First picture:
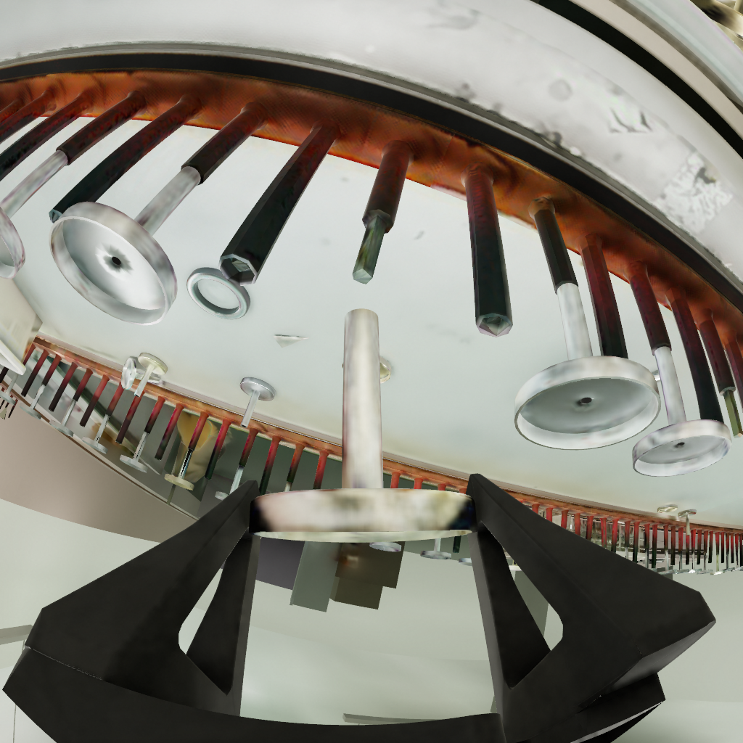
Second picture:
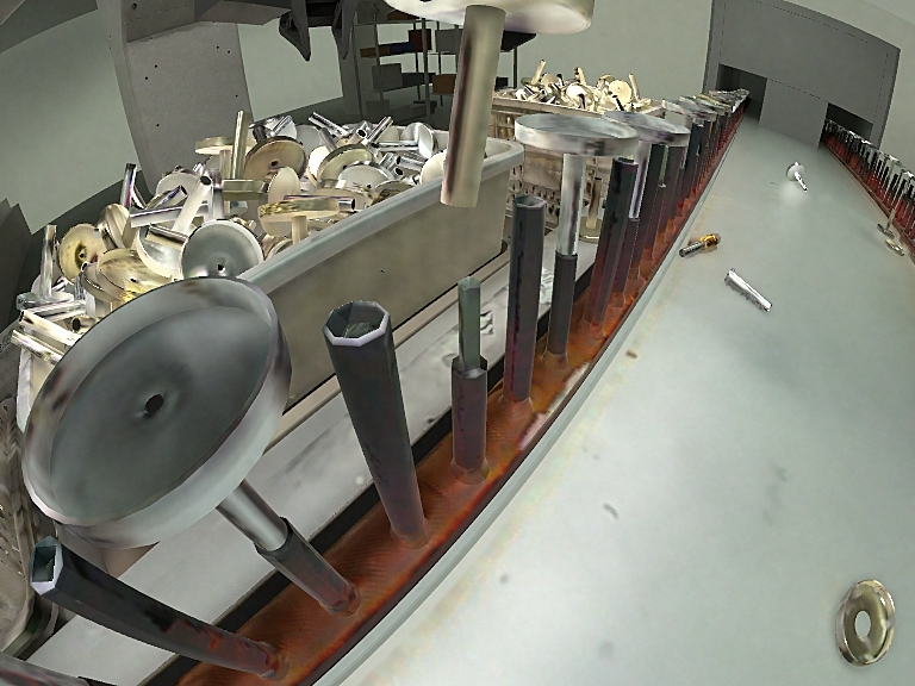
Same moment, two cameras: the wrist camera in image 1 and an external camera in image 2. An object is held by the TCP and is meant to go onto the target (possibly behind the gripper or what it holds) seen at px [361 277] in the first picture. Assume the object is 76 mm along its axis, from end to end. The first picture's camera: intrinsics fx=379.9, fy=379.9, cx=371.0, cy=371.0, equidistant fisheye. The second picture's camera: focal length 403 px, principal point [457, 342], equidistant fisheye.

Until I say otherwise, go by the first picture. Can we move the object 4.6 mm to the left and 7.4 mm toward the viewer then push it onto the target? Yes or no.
No. That move goes the wrong way. Tilt the object's tail end 13° to the left, pivoting on its leading end. Shift the object 4.6 mm to the left and 7.4 mm away from the viewer. Then push it straight on.
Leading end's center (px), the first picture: [361, 318]
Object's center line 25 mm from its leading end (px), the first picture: [361, 380]
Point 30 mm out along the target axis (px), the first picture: [344, 332]
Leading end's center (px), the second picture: [458, 202]
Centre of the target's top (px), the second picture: [469, 282]
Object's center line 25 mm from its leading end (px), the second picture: [468, 130]
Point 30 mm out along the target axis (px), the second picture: [468, 204]
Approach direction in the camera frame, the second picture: [0.03, 0.73, 0.68]
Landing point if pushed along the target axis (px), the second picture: [460, 270]
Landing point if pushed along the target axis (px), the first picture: [376, 268]
